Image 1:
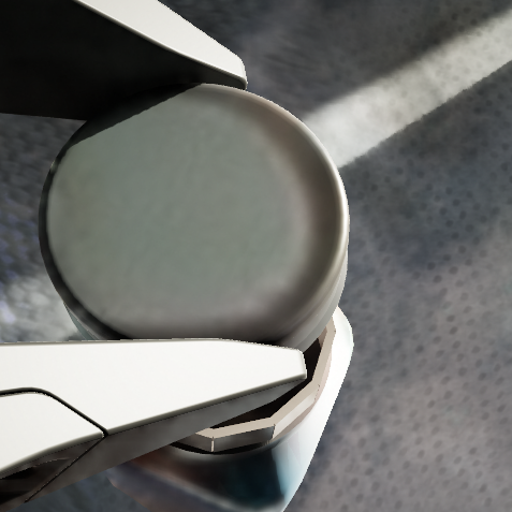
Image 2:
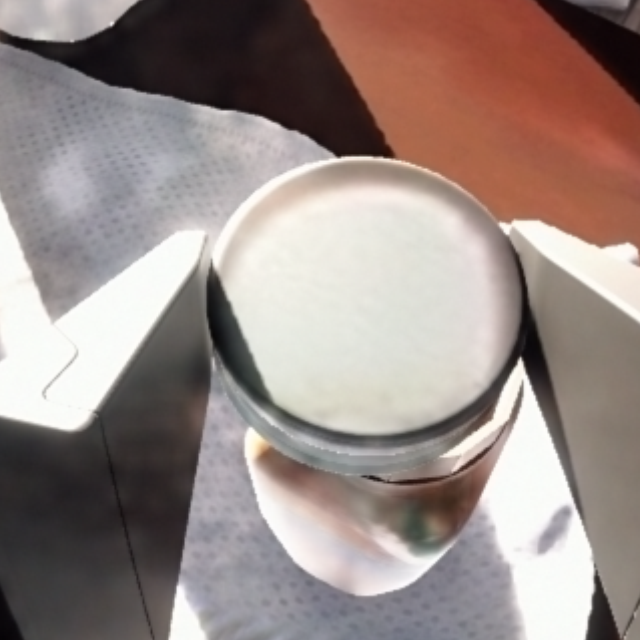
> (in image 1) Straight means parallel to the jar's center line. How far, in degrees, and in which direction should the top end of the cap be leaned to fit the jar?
5° to the right

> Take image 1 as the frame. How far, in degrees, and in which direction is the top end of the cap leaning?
5° to the left

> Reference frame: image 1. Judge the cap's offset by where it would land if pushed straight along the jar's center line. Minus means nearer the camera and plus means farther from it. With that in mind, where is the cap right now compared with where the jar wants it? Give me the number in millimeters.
+7.7 mm

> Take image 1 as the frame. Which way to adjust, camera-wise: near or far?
Near.

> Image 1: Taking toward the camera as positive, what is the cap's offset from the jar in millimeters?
-7.7 mm

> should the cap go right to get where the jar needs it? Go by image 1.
yes

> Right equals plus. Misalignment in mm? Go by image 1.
-2.3 mm
